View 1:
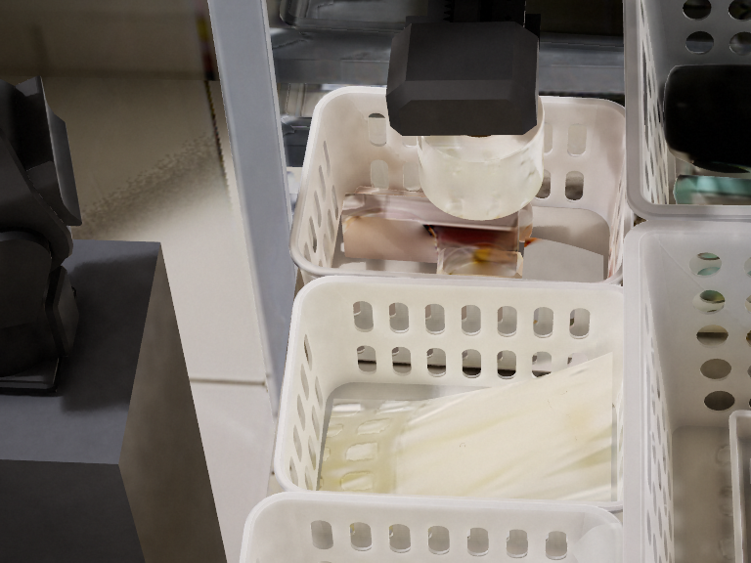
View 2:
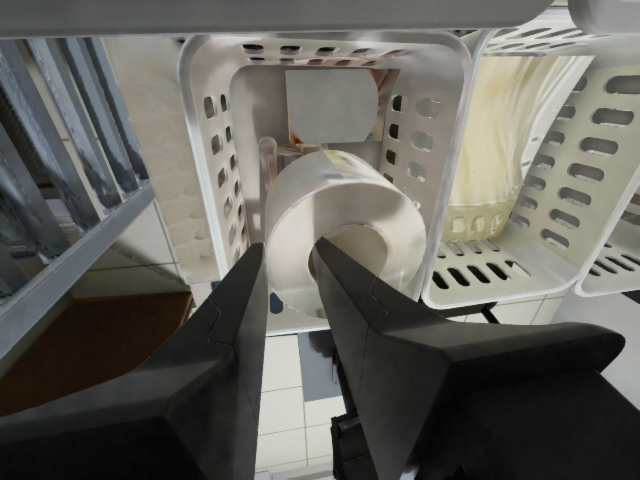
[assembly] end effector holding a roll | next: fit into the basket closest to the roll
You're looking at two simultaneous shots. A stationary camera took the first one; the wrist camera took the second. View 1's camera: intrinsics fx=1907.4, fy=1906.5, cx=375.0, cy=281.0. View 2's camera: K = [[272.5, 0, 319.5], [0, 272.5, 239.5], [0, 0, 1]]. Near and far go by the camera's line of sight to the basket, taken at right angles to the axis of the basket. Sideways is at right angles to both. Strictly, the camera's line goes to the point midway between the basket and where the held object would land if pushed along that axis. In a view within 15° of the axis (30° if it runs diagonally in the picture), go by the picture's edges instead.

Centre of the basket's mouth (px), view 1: [466, 182]
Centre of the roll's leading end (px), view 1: [481, 172]
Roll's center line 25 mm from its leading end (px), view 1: [480, 137]
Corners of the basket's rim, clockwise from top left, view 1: [324, 88], [630, 104], [621, 286], [292, 265]
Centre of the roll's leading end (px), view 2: [326, 212]
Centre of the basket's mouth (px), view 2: [332, 221]
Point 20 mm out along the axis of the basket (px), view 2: [340, 240]
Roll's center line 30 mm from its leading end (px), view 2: [341, 244]
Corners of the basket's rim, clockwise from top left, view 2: [178, 32], [476, 44], [410, 316], [238, 336]
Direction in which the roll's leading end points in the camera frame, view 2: [-0.17, -0.51, 0.84]
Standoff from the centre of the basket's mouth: 3.8 mm
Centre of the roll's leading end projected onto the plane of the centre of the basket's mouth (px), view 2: [325, 209]
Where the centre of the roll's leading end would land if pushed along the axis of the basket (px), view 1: [481, 177]
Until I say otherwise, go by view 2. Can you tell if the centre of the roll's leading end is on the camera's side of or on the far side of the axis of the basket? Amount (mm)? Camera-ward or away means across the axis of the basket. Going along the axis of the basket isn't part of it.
Camera's side, 7.8 mm
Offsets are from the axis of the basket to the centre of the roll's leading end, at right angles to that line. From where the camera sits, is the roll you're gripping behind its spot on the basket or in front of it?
In front
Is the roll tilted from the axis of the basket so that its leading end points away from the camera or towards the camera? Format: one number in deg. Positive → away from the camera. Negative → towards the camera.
-1.1
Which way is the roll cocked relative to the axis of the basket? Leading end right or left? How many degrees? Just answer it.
Left, 0.2°
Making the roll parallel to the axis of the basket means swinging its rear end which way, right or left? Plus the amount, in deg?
Left, 0.2°
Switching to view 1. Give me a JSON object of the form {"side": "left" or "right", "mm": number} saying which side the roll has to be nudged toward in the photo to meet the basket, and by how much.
{"side": "left", "mm": 7.2}
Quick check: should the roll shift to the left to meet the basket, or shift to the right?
It should shift to the left.
